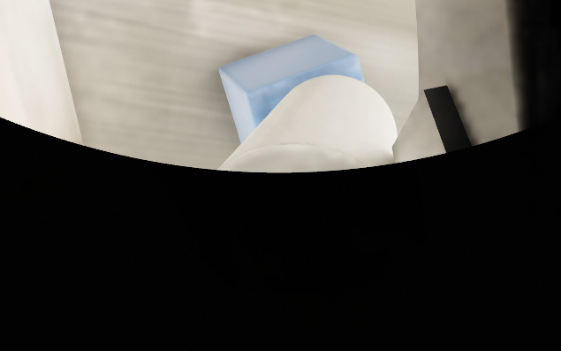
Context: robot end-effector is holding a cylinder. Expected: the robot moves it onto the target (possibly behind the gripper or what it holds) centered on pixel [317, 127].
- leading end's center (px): (333, 137)
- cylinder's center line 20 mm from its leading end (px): (328, 154)
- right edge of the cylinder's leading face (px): (397, 136)
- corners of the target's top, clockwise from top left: (245, 93), (359, 52), (384, 159), (277, 201)
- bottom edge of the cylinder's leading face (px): (331, 199)
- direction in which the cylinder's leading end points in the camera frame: [0.12, -0.11, 0.99]
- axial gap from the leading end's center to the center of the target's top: 9.9 mm
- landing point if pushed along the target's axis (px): (318, 125)
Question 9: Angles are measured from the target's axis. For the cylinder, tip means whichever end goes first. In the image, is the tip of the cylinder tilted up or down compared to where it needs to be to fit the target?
down
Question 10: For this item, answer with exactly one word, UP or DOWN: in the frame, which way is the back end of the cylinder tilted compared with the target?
UP
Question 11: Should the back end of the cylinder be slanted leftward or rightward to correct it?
It should be slanted rightward.
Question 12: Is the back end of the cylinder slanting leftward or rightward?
It slants leftward.
